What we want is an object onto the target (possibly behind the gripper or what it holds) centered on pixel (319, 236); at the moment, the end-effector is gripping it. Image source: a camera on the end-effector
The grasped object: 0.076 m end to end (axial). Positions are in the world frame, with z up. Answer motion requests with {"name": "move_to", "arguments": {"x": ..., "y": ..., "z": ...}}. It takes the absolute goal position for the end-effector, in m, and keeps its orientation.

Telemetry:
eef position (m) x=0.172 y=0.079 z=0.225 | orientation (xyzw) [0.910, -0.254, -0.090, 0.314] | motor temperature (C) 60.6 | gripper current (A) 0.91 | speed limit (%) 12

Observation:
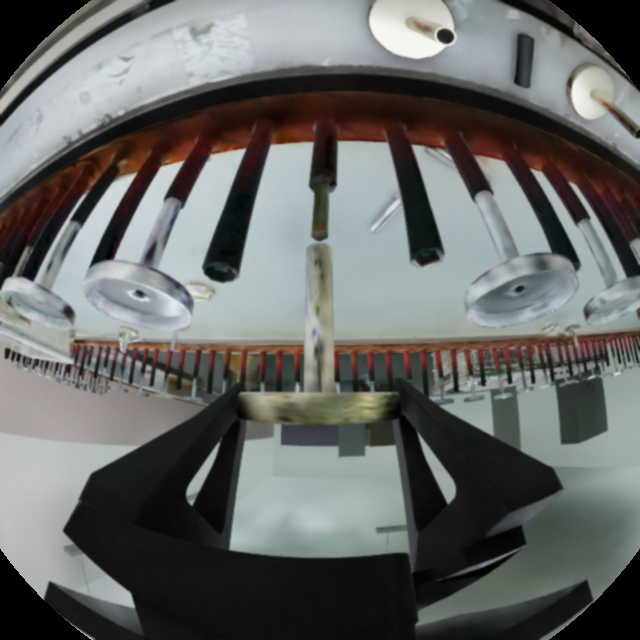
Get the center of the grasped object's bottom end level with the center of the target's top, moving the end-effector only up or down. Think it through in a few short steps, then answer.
Now at x=0.172 y=0.079 z=0.225
Move by x=0.000 y=0.000 z=-0.006
x: 0.172 + 0.000 = 0.172
y: 0.079 + 0.000 = 0.079
z: 0.225 - 0.006 = 0.219
=> {"name": "move_to", "arguments": {"x": 0.172, "y": 0.079, "z": 0.219}}
